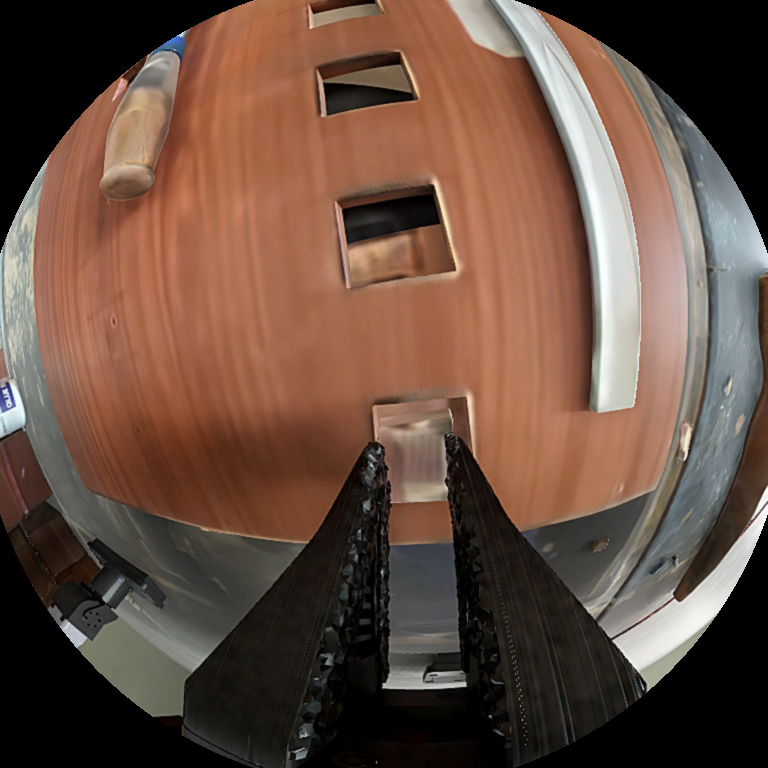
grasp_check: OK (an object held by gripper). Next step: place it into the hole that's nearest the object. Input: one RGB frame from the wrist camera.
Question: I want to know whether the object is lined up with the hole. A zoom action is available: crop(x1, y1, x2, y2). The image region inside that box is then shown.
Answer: crop(290, 370, 500, 580)
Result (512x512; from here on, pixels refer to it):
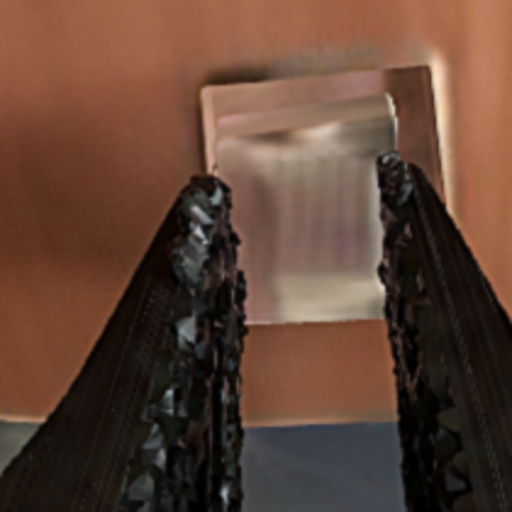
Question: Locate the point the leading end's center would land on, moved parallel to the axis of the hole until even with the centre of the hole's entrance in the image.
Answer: (307, 166)
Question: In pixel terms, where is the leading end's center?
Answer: (308, 206)
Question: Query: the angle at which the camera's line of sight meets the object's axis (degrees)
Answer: 40°
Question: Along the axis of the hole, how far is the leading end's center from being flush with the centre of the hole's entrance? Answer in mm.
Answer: 11.5 mm
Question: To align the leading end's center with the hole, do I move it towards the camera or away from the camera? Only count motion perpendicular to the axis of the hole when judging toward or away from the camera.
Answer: away
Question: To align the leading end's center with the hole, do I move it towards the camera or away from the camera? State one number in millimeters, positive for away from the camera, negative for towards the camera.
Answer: 1.0
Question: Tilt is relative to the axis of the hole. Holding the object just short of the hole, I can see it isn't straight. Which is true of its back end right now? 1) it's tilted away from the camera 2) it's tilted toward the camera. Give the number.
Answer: 1
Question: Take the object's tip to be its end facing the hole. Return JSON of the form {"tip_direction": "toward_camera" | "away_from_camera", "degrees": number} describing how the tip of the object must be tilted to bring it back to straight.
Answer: {"tip_direction": "away_from_camera", "degrees": 8}
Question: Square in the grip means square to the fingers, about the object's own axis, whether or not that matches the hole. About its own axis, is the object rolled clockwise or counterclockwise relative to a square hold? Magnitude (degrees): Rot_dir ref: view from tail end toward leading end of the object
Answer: clockwise, 1°
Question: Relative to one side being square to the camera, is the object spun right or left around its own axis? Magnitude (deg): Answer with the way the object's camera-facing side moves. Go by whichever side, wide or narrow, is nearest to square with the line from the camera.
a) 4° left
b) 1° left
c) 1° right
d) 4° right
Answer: a
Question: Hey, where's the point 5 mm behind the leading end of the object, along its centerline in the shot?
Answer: (308, 231)
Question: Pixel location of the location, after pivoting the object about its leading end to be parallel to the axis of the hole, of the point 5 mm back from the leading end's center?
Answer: (308, 226)
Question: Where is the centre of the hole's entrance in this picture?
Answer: (322, 171)
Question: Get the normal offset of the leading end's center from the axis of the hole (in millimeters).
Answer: 2.3 mm
